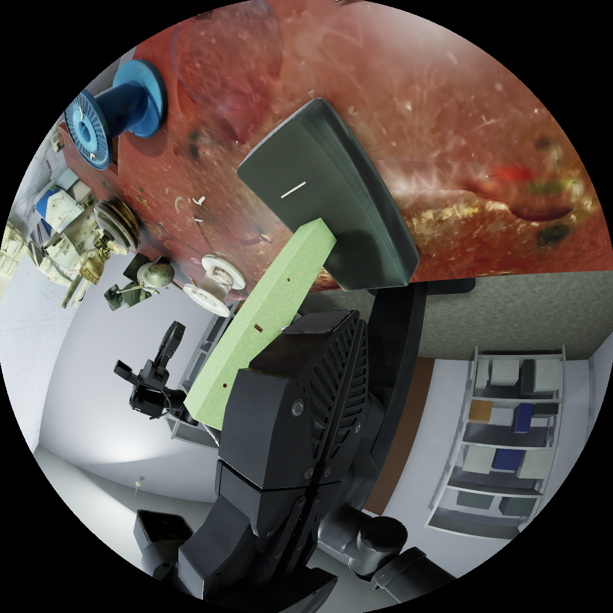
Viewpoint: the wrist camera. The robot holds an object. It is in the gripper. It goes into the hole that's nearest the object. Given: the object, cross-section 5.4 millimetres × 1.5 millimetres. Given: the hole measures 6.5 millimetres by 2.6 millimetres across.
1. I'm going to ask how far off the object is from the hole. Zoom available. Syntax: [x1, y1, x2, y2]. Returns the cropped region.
[220, 270, 320, 370]
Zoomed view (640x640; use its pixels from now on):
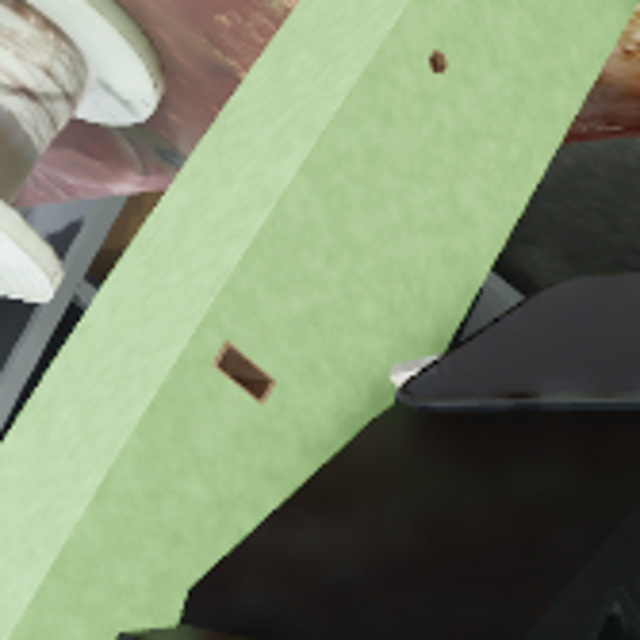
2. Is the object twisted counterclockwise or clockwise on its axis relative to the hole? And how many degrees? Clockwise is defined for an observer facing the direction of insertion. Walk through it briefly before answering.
Across its leading end, its midline runs from (391, 370) to (425, 409)
Matched to the hole, that would run from (390, 373) to (426, 406)
So it's rolled about 7° clockwise
Answer: Clockwise, 7 degrees
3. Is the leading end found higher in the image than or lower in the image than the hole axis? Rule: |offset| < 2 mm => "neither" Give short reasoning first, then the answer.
Leading end at (408, 390), hole at (244, 373)
Gap along the axis ≈ 27.4 mm
Pushed straight in, it lands at (249, 375)
Its miss has a component of 1.9 px toward the bottom of the picture
Scale that way ≈ 9.54 px/mm
Offset = 1.9 / 9.54 = 0.2 mm
Answer: neither
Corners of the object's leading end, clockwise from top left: (394, 364), (428, 403), (422, 415), (388, 376)
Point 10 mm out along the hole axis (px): (296, 378)
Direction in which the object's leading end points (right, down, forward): [-0.82, 0.22, 0.53]
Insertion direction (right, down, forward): [-0.69, 0.03, 0.72]
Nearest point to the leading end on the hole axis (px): (403, 387)
